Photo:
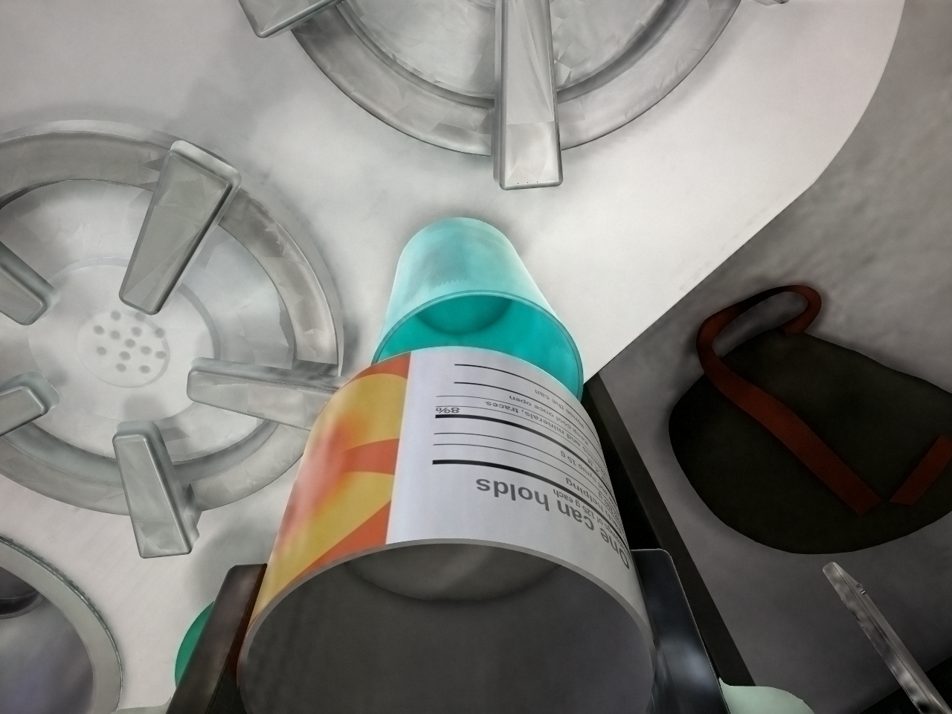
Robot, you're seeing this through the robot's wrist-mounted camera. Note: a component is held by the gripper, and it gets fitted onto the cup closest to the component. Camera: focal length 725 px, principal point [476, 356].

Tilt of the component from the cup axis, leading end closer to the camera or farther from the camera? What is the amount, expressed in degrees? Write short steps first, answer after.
If it were straight, the component would be seen about 37° from end-on
It's seen about 38° from end-on
Its rear end leans 38 - 37 = 1° farther from the camera, so its leading end points closer to the camera
Answer: closer, 1 degree
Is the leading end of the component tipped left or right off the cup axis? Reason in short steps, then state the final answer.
Leading end at [454, 472]
50 mm back along its center line: [450, 667]
If it were straight, that would be at [471, 663]
The difference has a component of 21.6 px left
At about 6.23 px/mm, that's 21.6 / 6.23 = 3.5 mm
Its rear end leans asin(3.5 / 50) = 4° that way, so its leading end points right
Answer: right
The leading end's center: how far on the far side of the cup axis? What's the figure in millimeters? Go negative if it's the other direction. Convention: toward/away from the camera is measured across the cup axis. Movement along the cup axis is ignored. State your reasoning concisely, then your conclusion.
Leading end at [454, 472], cup at [476, 391]
Gap along the axis ≈ 9.6 mm
Pushed straight on, it lands at [452, 447]
Its miss has a component of 52.1 px farther from the camera
Scale that way ≈ 3.67 px/mm
Offset = 52.1 / 3.67 = 14.2 mm
Answer: 14.2
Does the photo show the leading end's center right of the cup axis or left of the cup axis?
left
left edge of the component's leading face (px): [309, 484]
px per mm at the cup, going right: 4.5
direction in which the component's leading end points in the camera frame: [-0.01, -0.49, 0.87]
